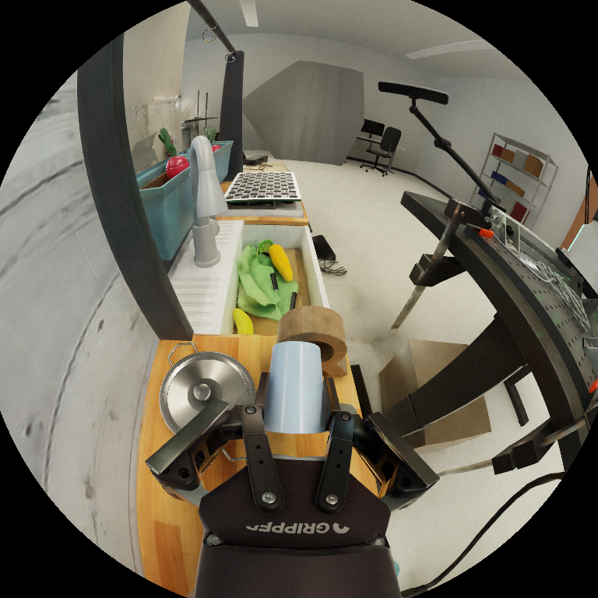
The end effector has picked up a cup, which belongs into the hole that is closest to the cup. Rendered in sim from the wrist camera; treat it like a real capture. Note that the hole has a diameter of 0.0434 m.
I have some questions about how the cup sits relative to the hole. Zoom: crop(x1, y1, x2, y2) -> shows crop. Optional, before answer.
crop(190, 260, 380, 450)
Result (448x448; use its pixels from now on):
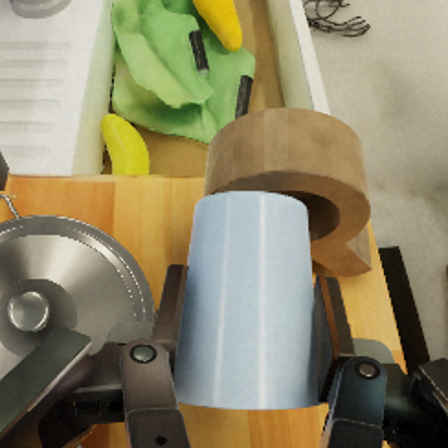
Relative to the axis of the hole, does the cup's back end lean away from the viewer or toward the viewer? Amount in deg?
Away, 15 degrees
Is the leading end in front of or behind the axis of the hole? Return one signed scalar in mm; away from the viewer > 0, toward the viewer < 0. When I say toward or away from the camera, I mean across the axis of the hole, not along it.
-28.5
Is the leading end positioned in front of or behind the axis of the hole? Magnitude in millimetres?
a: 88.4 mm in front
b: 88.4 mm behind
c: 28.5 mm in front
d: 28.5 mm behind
c
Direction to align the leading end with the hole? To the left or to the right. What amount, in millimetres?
Right, 13.0 mm
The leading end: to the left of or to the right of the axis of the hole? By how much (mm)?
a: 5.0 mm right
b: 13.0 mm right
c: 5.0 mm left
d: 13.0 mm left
d
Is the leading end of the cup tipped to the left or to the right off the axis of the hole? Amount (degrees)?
Right, 1 degree
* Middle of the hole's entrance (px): (286, 220)
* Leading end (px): (251, 207)
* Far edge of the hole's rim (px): (284, 245)
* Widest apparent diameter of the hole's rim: 109 px
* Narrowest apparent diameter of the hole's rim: 54 px
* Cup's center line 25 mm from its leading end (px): (248, 279)
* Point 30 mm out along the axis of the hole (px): (287, 289)
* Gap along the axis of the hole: 11.4 mm
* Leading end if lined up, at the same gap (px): (286, 245)
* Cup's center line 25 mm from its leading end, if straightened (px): (248, 273)
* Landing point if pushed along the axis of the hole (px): (251, 179)
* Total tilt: 15 degrees
